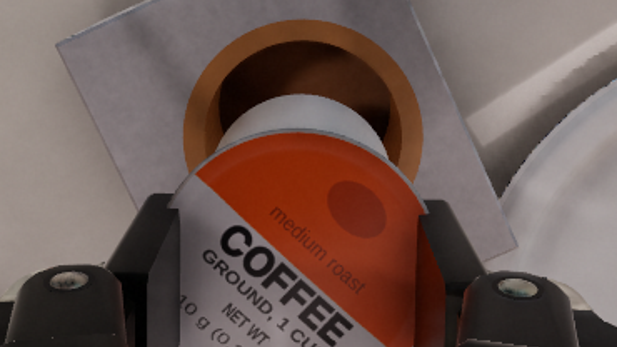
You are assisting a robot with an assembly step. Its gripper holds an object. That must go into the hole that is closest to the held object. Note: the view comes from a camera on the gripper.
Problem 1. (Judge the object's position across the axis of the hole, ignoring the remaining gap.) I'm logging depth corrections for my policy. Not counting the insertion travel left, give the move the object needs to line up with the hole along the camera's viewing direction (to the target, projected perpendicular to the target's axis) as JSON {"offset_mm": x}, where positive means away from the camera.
{"offset_mm": -8.6}

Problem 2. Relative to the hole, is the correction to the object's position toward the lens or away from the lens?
Toward the lens
